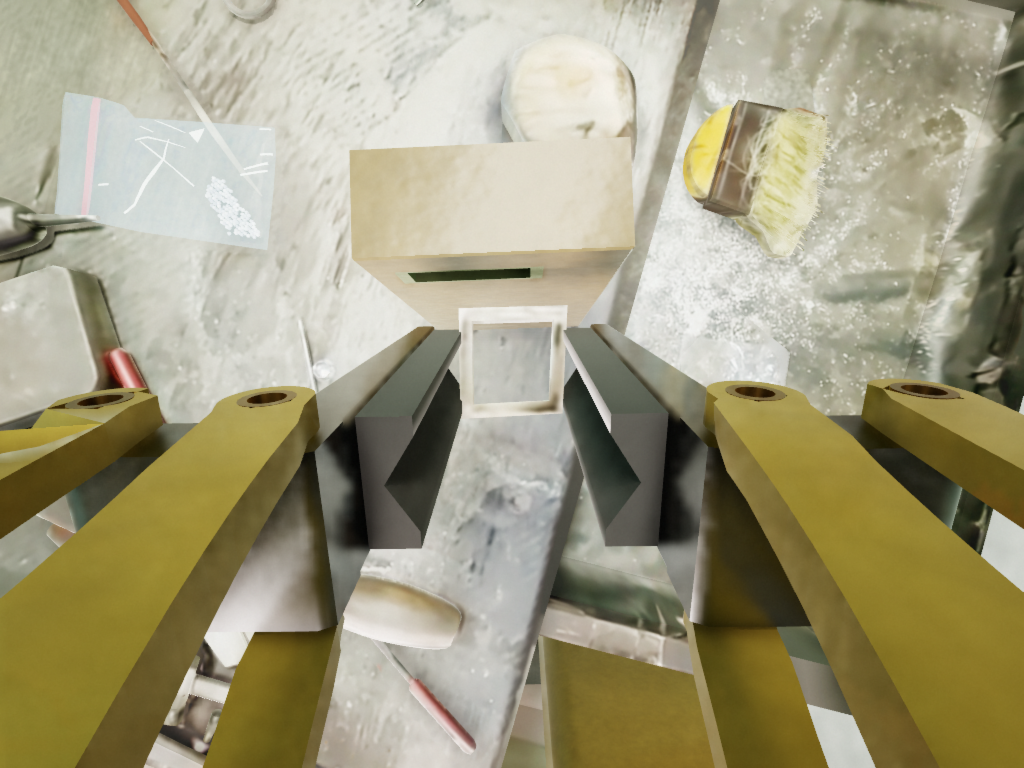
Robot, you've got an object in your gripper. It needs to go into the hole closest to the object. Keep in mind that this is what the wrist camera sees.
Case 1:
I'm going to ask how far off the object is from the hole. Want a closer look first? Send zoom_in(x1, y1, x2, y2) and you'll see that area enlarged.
zoom_in(290, 130, 630, 470)
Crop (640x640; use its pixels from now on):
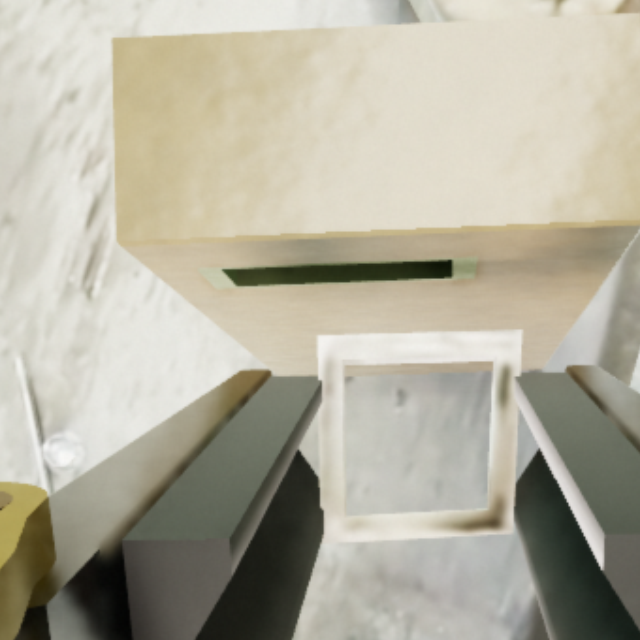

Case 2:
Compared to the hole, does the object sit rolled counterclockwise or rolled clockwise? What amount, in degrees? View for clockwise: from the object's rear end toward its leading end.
2.0 degrees clockwise

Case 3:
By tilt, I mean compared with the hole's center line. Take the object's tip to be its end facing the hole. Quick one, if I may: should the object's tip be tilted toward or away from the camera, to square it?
Away

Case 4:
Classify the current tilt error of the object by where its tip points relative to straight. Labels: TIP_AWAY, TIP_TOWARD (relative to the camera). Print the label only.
TIP_TOWARD

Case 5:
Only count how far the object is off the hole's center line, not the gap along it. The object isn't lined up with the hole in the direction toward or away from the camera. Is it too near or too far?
Too near

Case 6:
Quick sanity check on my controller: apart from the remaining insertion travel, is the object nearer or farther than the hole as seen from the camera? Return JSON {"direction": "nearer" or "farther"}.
{"direction": "nearer"}

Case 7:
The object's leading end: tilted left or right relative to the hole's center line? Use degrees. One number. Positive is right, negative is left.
0.2

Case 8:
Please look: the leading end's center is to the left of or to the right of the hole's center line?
right

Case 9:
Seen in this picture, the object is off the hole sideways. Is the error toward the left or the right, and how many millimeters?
Toward the right, 11 mm
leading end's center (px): (419, 336)
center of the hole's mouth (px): (340, 273)
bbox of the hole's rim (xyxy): [221, 259, 453, 286]
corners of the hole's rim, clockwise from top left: (221, 269), (453, 259), (452, 277), (236, 286)
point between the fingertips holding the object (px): (419, 445)
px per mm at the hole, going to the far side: 1.8

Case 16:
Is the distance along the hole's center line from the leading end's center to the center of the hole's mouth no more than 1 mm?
no
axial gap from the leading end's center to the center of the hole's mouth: 10 mm
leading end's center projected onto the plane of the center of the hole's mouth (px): (417, 265)
